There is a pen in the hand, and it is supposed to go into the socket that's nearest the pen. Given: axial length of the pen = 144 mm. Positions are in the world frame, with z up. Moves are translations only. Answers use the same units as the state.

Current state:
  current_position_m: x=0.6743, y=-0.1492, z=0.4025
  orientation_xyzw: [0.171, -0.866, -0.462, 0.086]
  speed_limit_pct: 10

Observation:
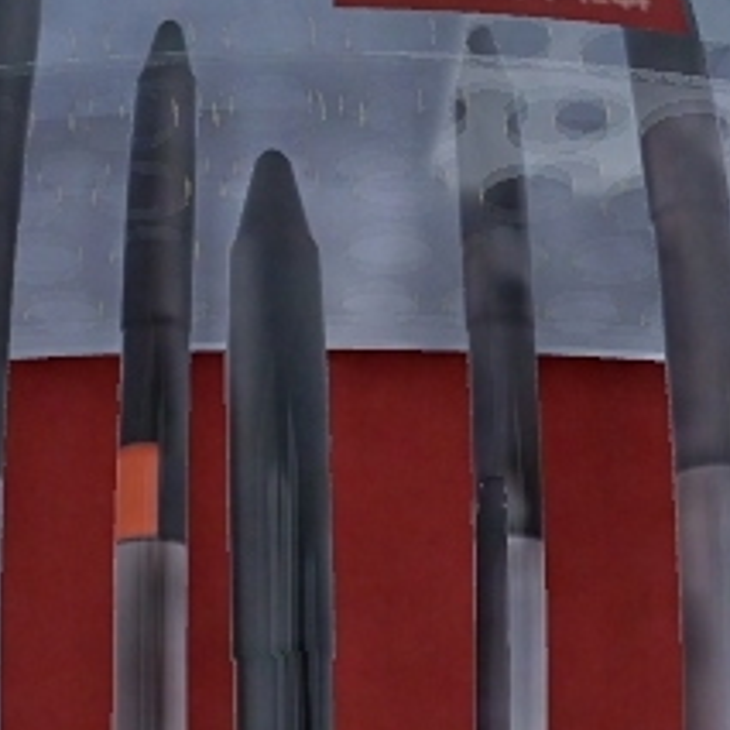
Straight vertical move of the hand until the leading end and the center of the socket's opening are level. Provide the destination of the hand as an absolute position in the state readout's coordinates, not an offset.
x=0.6743, y=-0.1492, z=0.3961

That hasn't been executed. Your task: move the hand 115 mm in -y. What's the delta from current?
x=0.0000, y=-0.1150, z=0.0000

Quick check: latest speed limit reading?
10%
